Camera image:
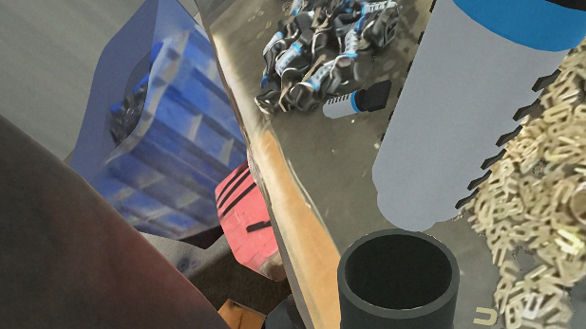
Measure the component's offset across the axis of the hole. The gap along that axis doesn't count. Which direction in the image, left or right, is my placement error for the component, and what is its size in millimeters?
Right, 1 mm
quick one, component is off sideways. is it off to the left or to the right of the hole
to the right
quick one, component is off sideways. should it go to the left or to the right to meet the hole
to the left
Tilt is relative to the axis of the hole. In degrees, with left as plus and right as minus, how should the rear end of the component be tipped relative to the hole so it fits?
+19°
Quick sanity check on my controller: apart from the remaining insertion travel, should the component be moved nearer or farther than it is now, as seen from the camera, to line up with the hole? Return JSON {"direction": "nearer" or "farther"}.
{"direction": "nearer"}
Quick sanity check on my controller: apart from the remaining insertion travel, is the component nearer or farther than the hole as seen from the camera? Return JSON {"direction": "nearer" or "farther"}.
{"direction": "farther"}
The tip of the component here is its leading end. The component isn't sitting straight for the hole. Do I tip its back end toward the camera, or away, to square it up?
Away
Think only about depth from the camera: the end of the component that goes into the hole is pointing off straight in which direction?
Away from the camera
